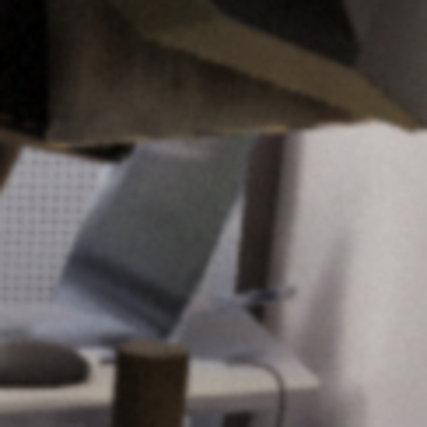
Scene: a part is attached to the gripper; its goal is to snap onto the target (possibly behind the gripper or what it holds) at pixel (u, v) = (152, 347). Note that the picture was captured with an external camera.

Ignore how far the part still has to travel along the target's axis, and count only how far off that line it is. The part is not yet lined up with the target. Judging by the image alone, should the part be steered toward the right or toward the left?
Toward the left
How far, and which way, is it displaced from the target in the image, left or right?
3.3 mm right
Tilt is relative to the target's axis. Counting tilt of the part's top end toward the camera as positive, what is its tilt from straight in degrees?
-5°
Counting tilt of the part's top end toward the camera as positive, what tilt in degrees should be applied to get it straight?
5°
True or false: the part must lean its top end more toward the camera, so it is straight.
True
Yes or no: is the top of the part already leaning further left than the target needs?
yes
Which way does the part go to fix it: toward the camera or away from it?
Away from the camera, 3.0 mm.
